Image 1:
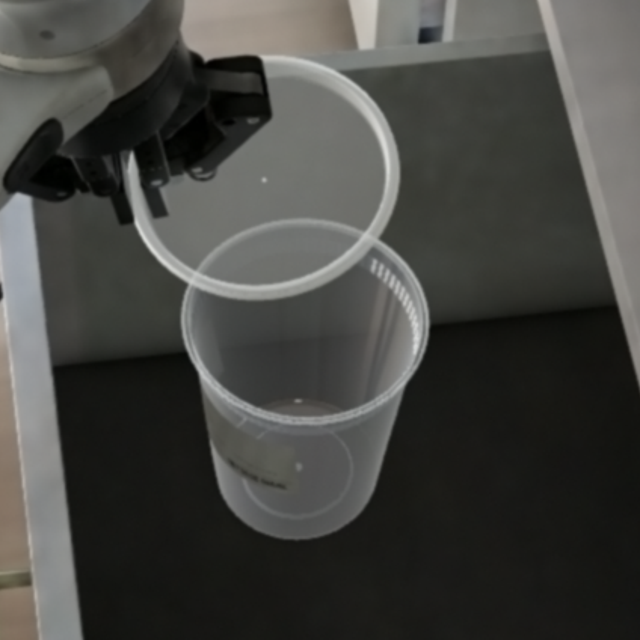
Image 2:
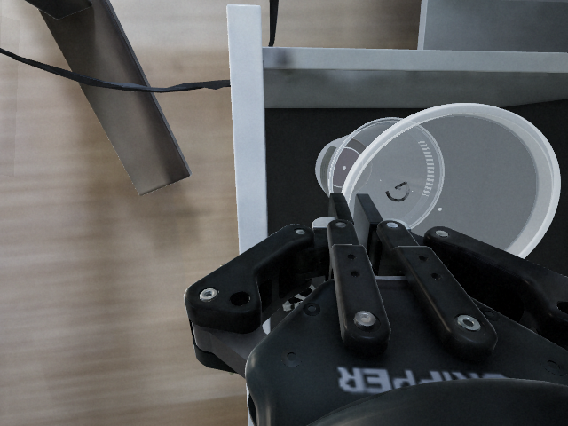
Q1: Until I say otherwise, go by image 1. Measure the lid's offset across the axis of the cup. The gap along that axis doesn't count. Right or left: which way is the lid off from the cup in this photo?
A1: It's off to the left.
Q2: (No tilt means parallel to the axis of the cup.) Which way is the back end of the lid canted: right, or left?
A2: It's canted left.
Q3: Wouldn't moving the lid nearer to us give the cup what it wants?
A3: No
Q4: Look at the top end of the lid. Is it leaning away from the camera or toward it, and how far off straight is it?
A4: Toward the camera, 11 degrees
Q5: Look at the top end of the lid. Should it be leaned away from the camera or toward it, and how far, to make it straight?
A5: Away from the camera, 11 degrees
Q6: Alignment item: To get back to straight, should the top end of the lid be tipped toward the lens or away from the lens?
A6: The top end should be tipped 11° away from the lens.
